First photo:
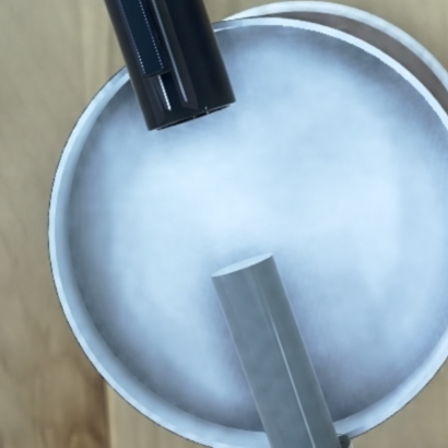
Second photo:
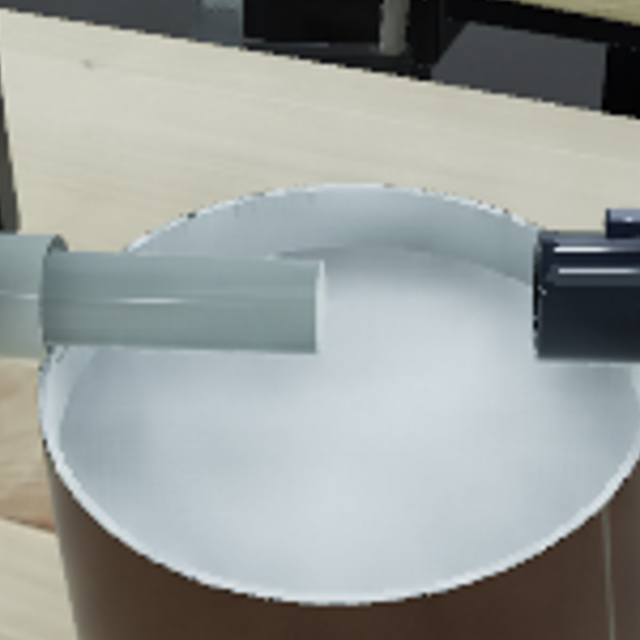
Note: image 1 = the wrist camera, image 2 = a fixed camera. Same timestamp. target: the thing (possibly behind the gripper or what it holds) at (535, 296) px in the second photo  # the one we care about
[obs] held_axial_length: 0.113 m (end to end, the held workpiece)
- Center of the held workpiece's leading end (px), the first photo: (241, 264)
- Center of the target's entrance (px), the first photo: (193, 117)
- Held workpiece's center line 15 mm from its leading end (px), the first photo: (279, 370)
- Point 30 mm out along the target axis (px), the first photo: (265, 333)
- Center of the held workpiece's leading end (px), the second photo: (321, 307)
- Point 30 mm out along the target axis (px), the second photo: (224, 286)
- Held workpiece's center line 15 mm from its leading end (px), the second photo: (170, 302)
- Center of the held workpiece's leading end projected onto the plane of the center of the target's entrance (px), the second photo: (534, 313)
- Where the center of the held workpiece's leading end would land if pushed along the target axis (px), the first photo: (192, 118)
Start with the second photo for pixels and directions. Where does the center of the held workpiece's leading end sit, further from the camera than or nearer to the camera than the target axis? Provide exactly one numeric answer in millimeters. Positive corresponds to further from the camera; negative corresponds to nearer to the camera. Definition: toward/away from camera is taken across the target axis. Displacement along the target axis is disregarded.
1.9
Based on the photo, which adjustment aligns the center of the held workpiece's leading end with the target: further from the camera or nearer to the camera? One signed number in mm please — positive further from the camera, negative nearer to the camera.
-1.9
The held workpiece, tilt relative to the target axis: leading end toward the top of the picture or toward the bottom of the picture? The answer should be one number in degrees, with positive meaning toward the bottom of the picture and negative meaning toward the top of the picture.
0
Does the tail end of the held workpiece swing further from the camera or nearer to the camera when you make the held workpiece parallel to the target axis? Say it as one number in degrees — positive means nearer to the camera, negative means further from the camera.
-1
